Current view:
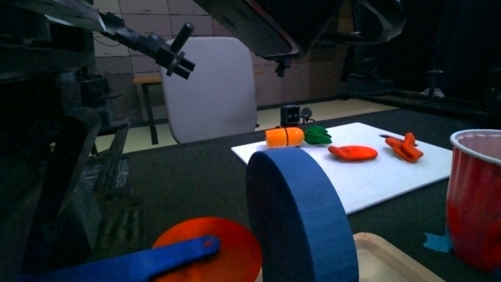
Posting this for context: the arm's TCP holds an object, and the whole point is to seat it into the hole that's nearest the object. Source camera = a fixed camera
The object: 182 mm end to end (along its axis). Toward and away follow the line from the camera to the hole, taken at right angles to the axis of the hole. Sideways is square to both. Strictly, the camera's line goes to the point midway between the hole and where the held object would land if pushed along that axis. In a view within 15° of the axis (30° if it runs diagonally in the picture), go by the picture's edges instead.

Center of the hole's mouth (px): (269, 231)
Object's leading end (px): (258, 243)
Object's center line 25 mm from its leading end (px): (216, 251)
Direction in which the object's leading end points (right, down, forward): [0.94, -0.03, 0.33]
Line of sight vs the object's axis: 71°
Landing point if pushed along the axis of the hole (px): (263, 242)
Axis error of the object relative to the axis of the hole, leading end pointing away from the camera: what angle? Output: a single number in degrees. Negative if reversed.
5
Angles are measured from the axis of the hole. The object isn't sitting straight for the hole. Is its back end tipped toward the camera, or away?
Toward
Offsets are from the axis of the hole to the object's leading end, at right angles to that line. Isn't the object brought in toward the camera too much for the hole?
No
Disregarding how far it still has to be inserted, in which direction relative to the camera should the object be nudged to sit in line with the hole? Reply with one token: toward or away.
toward
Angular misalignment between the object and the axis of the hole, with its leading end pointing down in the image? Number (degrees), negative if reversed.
5
